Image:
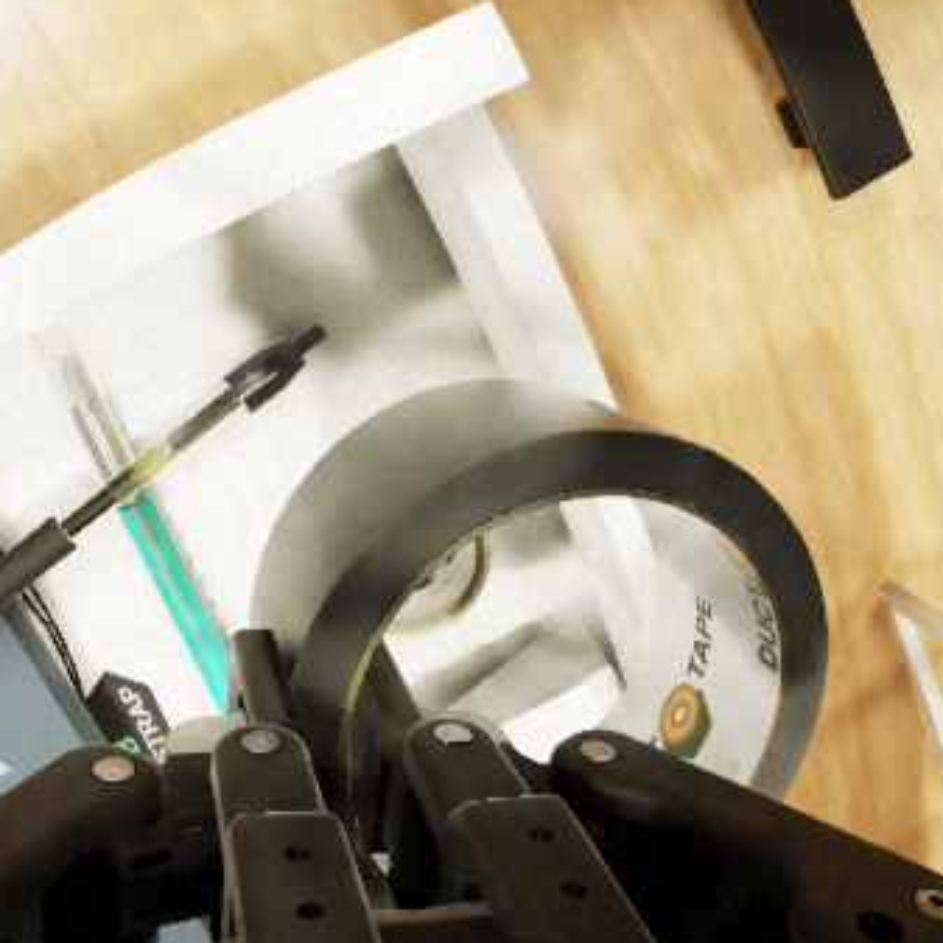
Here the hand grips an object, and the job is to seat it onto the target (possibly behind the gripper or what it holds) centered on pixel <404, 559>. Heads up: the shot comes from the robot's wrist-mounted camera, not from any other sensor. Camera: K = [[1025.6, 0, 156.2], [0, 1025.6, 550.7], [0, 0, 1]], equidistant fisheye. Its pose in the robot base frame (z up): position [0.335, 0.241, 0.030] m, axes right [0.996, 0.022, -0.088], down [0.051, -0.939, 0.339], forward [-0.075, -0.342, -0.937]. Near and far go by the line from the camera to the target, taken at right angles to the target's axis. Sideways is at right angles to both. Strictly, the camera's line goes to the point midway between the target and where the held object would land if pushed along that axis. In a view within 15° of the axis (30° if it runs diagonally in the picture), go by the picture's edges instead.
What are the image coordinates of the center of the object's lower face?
(487, 617)
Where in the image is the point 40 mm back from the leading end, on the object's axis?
(560, 707)
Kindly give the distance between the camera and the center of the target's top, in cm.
27.9 cm
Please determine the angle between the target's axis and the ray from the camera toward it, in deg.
22°
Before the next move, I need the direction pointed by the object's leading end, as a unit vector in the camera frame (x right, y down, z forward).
[-0.02, -0.31, 0.95]
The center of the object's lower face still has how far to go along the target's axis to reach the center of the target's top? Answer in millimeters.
71.5 mm
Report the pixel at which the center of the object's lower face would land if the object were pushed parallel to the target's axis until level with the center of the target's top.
(430, 509)
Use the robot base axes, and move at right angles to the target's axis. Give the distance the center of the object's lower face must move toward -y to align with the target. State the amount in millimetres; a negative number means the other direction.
+14.3
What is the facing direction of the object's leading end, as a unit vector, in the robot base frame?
[-0.11, -0.03, -0.99]
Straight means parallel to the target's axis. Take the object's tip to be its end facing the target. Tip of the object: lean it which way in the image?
Right
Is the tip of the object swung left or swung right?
It's swung left.
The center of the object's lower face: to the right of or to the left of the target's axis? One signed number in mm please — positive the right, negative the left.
+11.9
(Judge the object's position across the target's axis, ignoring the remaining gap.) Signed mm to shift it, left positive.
11.9 mm
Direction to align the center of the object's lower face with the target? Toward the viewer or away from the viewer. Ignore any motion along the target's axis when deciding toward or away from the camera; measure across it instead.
away
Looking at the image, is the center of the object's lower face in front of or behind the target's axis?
in front
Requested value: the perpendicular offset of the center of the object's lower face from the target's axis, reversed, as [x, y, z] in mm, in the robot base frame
[-5.5, -14.3, 0.0]
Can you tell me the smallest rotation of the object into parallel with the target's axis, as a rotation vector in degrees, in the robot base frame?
[2, -6, 0]
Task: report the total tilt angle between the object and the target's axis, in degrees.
6°
